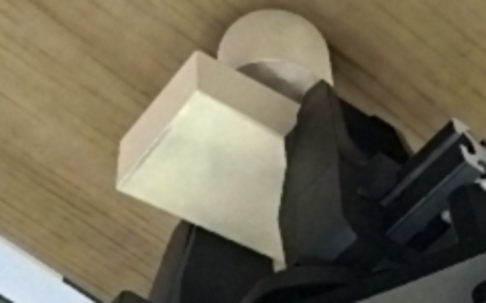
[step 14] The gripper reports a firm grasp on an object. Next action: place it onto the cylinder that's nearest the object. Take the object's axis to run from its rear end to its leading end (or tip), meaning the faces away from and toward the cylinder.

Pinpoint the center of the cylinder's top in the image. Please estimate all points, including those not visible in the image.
[273, 117]
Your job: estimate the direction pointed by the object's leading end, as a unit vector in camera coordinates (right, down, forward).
[-0.05, -0.51, 0.86]
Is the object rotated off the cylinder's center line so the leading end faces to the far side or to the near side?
Near side
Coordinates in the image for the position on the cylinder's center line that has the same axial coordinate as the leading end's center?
[272, 133]
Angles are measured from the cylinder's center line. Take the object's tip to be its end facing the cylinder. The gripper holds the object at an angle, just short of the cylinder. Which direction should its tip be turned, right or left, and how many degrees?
Right, 6 degrees
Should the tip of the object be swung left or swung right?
It should be swung right.
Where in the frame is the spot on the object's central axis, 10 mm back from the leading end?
[275, 186]
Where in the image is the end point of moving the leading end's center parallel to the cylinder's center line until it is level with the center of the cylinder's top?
[271, 137]
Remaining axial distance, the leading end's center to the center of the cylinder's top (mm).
7 mm
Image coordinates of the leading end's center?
[271, 154]
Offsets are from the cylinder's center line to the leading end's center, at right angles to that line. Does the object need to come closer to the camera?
Yes.
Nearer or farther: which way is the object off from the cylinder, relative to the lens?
Farther
